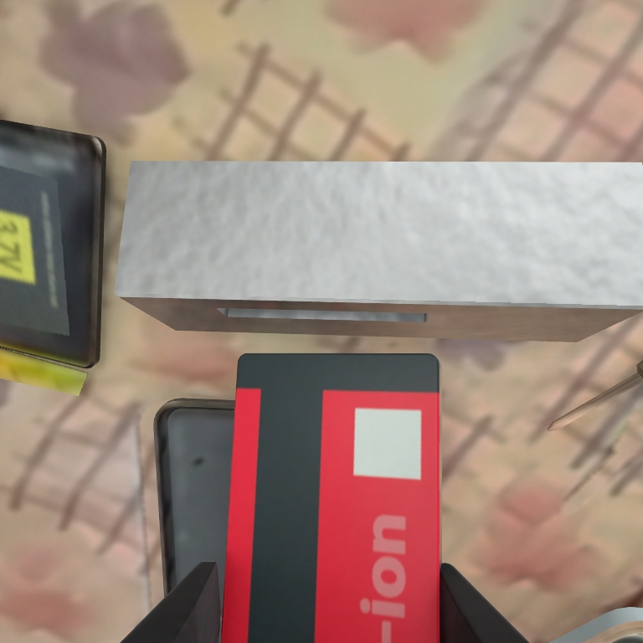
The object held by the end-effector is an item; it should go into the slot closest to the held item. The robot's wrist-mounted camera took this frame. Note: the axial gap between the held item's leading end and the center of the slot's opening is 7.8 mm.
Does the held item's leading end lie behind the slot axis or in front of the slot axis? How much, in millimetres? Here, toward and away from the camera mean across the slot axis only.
0.8 mm in front

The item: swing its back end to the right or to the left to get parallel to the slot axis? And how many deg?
1 degree left

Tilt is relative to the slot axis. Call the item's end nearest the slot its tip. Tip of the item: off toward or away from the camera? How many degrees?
Toward, 2°

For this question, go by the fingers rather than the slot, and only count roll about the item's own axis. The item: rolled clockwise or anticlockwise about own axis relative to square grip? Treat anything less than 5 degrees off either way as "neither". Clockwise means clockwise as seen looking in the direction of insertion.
anticlockwise

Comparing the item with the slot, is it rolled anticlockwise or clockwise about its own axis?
anticlockwise
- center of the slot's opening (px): (323, 315)
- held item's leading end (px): (336, 354)
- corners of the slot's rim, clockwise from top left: (215, 307), (430, 313), (426, 322), (225, 316)
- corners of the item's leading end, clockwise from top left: (237, 352), (438, 353), (441, 356), (250, 356)
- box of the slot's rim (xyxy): [215, 307, 430, 322]
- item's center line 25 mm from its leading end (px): (332, 489)
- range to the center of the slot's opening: 10.9 cm
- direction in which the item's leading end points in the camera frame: [0.03, -0.99, 0.17]
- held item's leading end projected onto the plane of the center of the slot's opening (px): (338, 314)
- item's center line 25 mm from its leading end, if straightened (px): (331, 490)
